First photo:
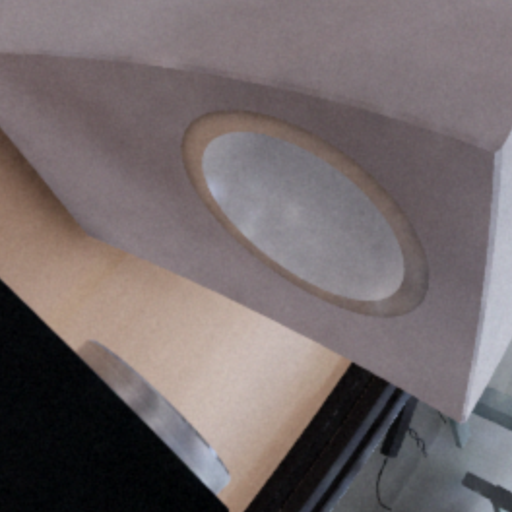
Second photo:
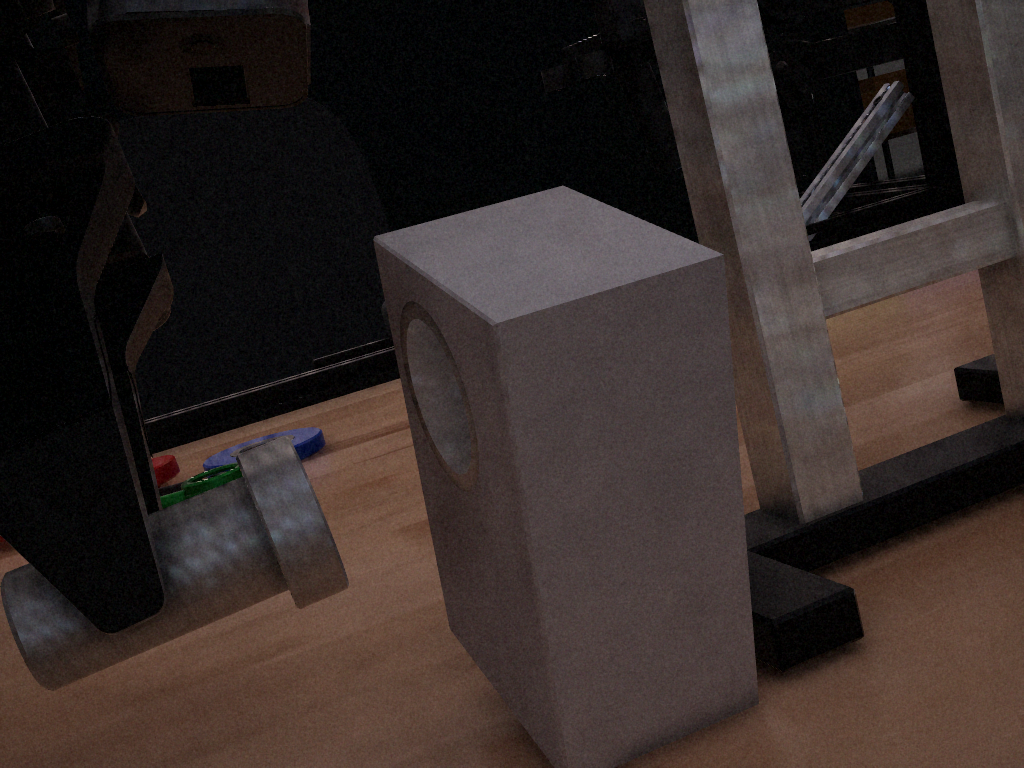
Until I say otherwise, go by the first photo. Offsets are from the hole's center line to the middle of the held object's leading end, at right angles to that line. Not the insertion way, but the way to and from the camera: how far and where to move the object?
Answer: 15.8 mm closer to the camera
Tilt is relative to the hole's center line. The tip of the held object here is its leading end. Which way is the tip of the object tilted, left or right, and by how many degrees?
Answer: Right, 7.3 degrees
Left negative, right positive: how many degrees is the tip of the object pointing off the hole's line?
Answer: 7.3°
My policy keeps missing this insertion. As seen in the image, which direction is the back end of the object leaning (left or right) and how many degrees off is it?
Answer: Left, 7.3 degrees
